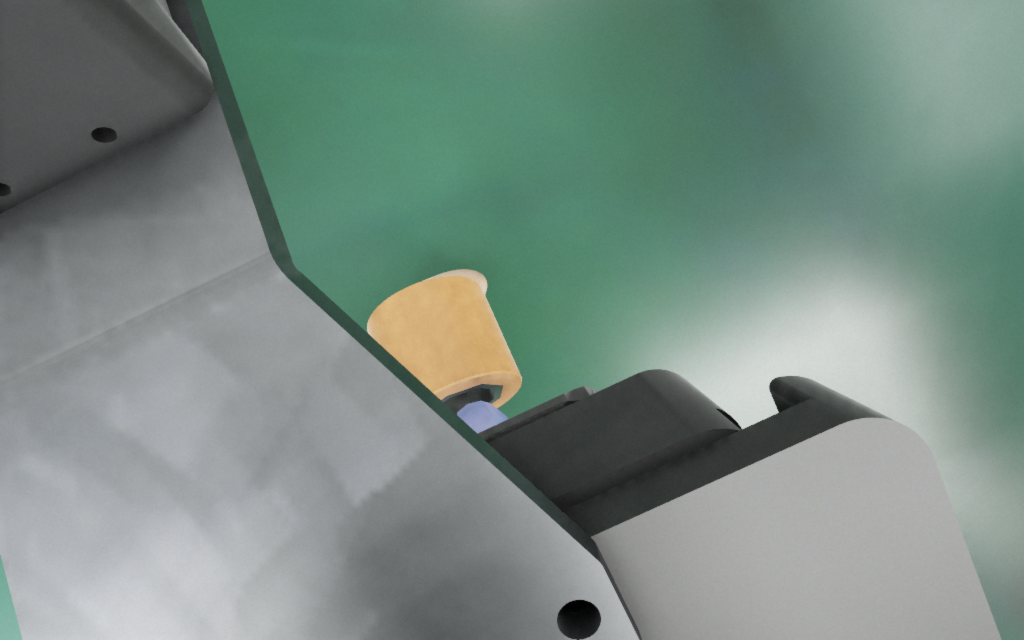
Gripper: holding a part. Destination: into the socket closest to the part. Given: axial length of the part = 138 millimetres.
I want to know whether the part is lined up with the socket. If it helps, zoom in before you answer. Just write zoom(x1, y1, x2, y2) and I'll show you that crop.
zoom(400, 340, 530, 470)
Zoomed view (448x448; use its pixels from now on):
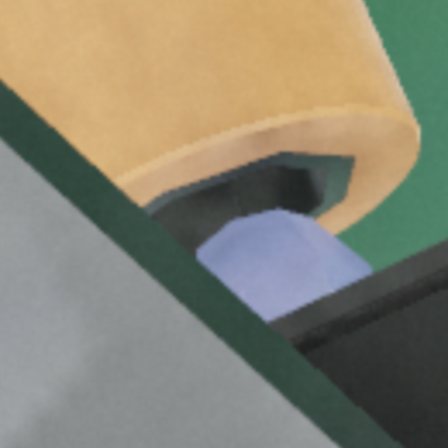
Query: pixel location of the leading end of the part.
(256, 246)
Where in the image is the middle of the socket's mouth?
(217, 225)
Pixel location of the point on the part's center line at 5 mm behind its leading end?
(274, 299)
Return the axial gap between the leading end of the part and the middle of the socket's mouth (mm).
2.3 mm
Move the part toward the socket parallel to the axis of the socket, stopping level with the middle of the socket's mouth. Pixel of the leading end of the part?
(245, 220)
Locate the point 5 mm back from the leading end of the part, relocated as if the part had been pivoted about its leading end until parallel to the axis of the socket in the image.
(279, 304)
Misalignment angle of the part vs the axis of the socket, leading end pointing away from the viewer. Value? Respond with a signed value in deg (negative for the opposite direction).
14
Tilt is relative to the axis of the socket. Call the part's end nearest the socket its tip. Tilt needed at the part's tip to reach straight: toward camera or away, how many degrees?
Toward, 14°
